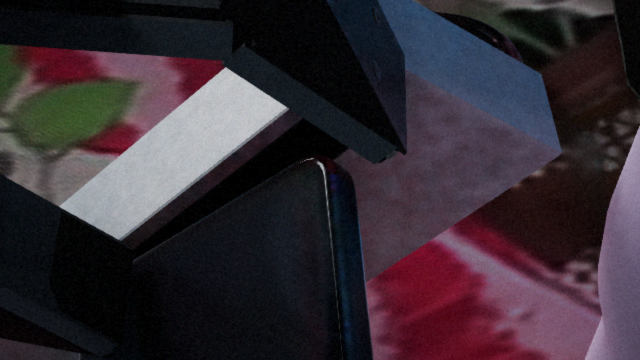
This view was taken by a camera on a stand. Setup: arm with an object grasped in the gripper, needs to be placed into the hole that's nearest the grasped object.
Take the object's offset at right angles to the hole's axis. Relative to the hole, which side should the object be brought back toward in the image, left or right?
Right
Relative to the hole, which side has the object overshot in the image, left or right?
Left
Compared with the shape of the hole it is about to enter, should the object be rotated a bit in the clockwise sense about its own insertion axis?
No
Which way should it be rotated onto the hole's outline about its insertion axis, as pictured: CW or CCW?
CCW
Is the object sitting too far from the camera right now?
No
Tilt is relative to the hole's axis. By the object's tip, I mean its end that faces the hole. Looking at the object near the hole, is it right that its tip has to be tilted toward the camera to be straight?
Yes
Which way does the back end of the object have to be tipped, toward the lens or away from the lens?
Away from the lens
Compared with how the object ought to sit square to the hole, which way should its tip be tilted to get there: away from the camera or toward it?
Toward it
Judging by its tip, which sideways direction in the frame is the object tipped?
Right
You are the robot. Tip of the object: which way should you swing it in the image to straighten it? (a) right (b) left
b
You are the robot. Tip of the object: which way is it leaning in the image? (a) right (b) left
a
